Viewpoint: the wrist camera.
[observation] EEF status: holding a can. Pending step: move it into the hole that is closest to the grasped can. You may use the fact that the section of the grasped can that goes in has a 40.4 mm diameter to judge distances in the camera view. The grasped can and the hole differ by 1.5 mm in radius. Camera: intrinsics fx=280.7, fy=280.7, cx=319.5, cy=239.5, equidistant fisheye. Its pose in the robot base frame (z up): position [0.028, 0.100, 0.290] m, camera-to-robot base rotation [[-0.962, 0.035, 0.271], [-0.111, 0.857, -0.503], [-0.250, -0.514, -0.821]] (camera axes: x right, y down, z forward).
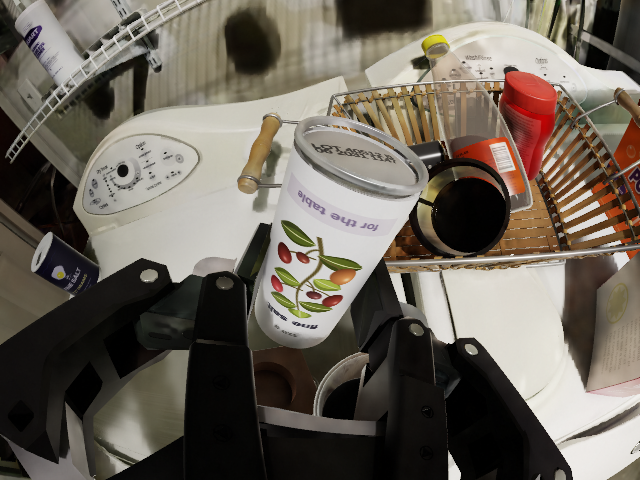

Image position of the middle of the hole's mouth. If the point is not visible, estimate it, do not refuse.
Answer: (269, 385)

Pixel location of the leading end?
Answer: (295, 311)

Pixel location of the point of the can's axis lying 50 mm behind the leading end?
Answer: (325, 241)

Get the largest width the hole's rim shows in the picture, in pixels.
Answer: 55 px

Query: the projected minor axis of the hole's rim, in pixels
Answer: 49 px

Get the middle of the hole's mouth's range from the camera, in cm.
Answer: 23.1 cm

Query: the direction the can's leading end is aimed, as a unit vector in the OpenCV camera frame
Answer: [-0.28, 0.69, 0.66]

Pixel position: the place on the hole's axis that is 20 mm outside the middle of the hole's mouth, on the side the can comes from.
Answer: (272, 376)

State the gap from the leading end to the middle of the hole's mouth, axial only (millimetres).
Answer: 103 mm

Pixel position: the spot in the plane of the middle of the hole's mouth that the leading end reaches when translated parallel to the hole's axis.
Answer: (269, 385)

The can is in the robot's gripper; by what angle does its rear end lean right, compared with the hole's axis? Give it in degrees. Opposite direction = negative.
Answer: 2.4

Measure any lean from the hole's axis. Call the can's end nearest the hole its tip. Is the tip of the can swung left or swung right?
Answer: It's swung left.

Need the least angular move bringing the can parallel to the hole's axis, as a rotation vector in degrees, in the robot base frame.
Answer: [4, 1, 3]

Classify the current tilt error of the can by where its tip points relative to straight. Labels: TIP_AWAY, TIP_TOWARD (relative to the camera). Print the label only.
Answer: TIP_AWAY

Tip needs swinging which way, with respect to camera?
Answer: Toward the camera.

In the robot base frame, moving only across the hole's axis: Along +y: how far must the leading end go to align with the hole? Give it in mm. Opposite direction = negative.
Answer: 0
